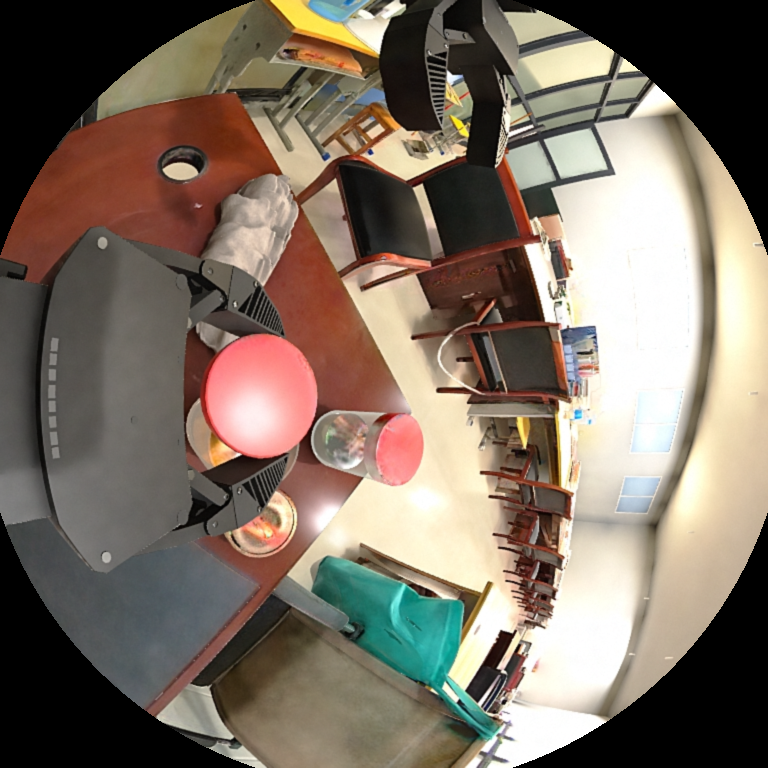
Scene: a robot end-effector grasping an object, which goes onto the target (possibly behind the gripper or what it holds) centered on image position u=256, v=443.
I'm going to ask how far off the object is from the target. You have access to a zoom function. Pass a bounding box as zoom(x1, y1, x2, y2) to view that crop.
zoom(150, 270, 440, 560)
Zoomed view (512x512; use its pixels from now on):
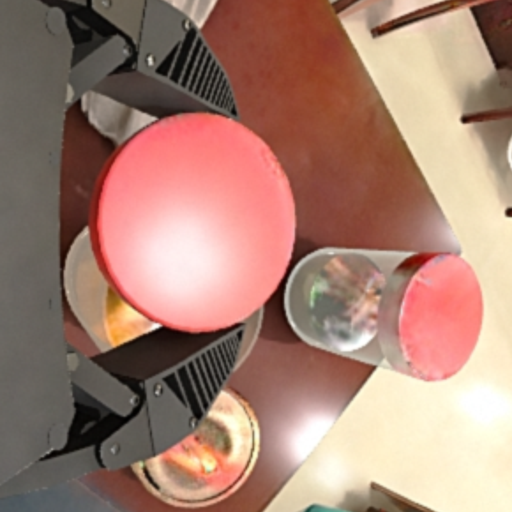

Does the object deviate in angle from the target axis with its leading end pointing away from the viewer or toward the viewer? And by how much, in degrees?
0 degrees

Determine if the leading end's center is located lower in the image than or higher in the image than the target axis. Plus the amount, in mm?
Higher, 29.5 mm

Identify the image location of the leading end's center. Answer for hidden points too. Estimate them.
(188, 221)

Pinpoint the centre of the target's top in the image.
(187, 306)

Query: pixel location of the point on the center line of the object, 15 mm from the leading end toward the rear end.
(203, 222)

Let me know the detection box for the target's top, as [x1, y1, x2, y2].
[102, 218, 263, 392]

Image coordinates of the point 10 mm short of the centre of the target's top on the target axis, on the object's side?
(197, 311)

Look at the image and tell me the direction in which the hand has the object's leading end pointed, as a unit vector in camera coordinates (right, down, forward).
[-0.72, 0.03, 0.69]

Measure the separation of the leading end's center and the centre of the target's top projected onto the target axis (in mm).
4.6 mm

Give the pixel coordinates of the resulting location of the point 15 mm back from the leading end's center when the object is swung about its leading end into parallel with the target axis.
(203, 221)

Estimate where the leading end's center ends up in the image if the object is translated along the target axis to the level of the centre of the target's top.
(184, 221)
